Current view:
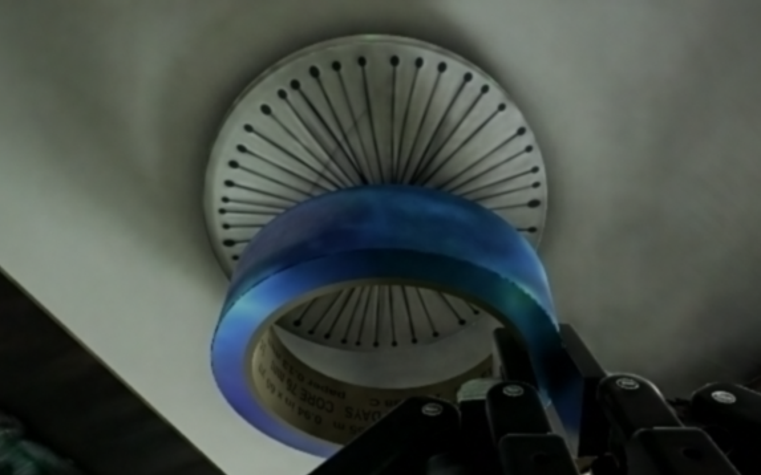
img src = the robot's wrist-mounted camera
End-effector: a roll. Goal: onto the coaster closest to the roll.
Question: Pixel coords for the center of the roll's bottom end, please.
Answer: (390, 317)

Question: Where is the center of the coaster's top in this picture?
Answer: (379, 225)

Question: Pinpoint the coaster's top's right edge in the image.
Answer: (548, 213)

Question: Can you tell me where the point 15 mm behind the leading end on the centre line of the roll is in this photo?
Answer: (389, 354)

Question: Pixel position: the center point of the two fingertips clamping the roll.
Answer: (531, 354)

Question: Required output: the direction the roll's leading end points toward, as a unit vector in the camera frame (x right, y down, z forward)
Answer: [-0.01, -0.73, 0.68]

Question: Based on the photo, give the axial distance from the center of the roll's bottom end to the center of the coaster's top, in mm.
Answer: 14

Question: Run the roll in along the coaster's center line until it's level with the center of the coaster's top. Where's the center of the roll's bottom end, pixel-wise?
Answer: (388, 291)

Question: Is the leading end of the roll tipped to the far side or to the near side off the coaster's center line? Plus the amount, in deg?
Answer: 10° to the near side

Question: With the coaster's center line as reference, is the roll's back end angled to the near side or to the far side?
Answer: far side

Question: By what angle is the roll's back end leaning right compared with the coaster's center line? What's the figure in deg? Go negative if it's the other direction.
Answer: -5

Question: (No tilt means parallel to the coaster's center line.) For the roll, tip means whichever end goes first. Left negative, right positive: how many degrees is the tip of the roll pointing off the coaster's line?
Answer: 5°

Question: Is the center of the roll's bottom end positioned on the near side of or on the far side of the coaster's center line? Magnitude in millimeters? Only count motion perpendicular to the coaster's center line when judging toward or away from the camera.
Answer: 24 mm to the far side

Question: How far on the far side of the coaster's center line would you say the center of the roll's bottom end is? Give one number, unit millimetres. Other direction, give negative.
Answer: 24

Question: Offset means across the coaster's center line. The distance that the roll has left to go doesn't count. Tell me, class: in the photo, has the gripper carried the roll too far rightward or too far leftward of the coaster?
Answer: It has carried it too far rightward.

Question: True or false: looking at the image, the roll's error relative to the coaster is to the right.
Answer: True
